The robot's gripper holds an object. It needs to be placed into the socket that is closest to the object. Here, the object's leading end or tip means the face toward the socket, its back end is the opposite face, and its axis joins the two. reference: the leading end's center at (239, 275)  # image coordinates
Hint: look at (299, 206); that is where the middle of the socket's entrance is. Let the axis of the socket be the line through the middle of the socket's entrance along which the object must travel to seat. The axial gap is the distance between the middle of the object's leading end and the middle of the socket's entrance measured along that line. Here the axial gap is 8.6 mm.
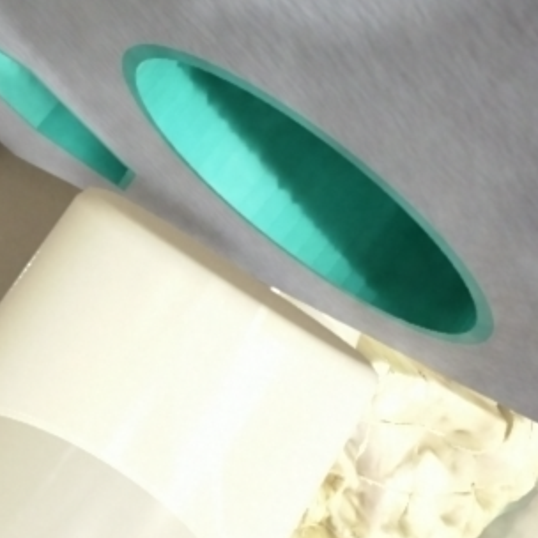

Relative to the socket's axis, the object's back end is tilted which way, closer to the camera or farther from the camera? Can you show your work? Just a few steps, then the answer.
If it were straight, the object would be seen about 82° from end-on
It's seen about 93° from end-on
Its back end leans 93 - 82 = 11° farther from the camera, so its leading end points closer to the camera
So: farther
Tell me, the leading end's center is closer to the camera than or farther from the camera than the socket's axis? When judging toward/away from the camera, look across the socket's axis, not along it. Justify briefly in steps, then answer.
Leading end at (239, 275), socket at (299, 206)
Gap along the axis ≈ 8.6 mm
Pushed straight in, it lands at (280, 222)
Its miss has a component of 24.4 px farther from the camera
Scale that way ≈ 1.95 px/mm
Offset = 24.4 / 1.95 = 12.5 mm
So: farther
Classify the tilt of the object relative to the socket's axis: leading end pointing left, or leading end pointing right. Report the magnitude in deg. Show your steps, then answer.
Leading end at (239, 275)
30 mm back along its center line: (110, 472)
If it were straight, that would be at (87, 468)
The difference has a component of 20.4 px right
At about 8.04 px/mm, that's 20.4 / 8.04 = 2.5 mm
Its back end leans asin(2.5 / 30) = 5° that way, so its leading end points left
So: left, 5°
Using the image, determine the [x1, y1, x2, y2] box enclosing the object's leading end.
[90, 181, 384, 373]
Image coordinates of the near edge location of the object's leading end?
(234, 285)
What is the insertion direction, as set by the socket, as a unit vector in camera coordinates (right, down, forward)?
[0.61, -0.78, 0.15]
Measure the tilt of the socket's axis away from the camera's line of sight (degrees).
76°
